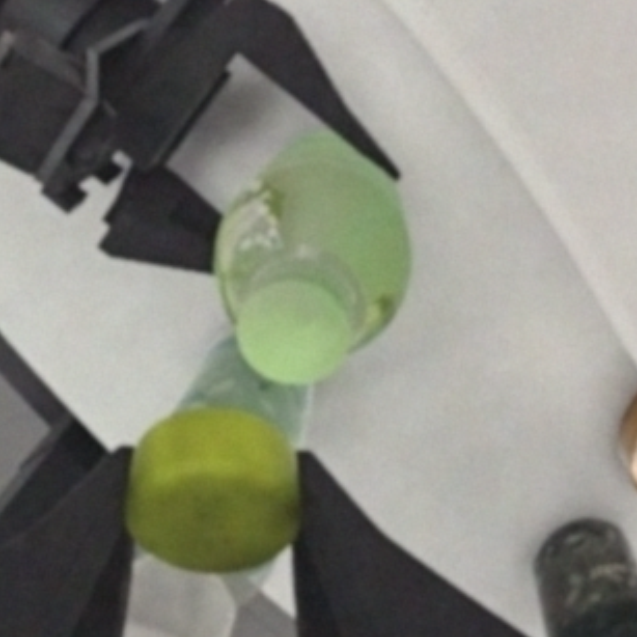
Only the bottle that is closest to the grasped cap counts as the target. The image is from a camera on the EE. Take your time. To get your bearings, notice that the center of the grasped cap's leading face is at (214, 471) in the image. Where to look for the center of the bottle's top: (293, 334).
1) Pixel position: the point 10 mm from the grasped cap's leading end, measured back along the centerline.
(212, 511)

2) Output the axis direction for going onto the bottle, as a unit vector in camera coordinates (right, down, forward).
[0.21, -0.27, 0.94]

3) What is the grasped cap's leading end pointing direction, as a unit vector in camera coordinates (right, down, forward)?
[0.02, -0.38, 0.92]

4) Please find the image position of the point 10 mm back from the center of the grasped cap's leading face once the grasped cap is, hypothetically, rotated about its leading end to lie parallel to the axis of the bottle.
(201, 505)

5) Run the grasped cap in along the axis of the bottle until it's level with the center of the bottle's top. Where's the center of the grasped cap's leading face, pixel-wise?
(250, 378)

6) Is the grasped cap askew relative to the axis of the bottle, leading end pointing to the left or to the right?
Left

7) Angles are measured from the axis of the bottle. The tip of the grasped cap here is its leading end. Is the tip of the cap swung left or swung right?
It's swung left.

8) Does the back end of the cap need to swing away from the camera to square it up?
No

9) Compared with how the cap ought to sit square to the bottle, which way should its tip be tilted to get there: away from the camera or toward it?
Away from the camera

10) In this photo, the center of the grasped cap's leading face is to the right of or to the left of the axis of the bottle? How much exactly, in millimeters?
Left, 6 mm

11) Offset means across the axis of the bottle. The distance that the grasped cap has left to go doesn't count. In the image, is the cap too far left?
Yes

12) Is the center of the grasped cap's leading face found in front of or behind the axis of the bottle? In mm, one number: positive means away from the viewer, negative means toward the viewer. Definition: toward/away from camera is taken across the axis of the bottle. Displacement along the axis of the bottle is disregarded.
14

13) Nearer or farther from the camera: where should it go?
nearer

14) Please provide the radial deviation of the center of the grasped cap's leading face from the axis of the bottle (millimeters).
16 mm
